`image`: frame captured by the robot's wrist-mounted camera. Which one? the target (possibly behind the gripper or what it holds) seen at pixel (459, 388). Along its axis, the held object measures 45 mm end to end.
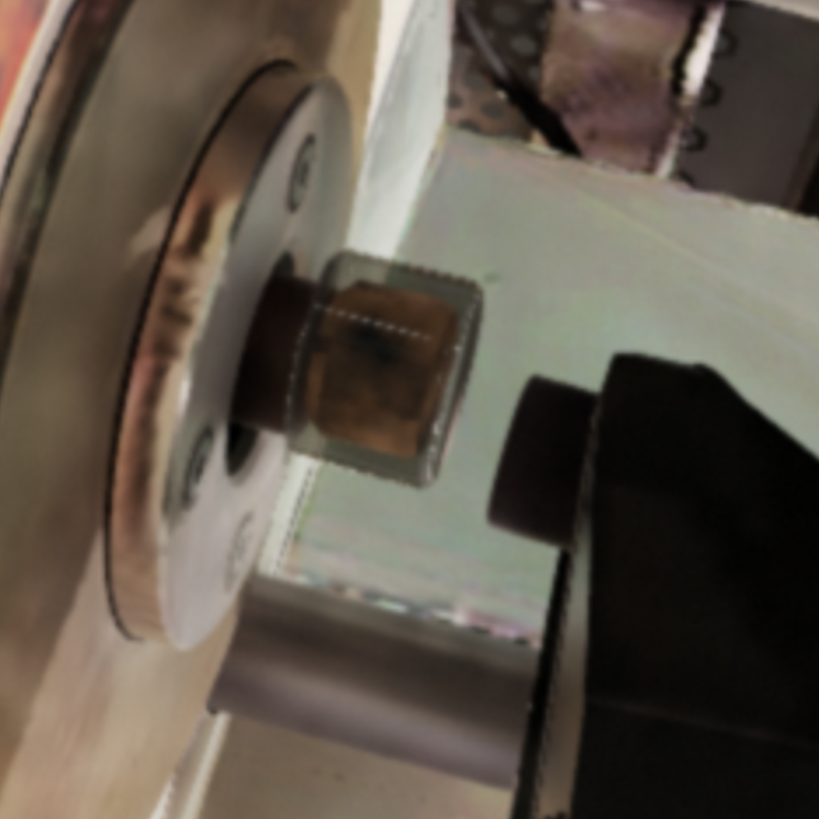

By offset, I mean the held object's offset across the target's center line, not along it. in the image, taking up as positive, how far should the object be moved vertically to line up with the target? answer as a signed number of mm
+5.4 mm
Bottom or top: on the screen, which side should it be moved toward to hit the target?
top
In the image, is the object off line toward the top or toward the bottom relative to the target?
Toward the bottom
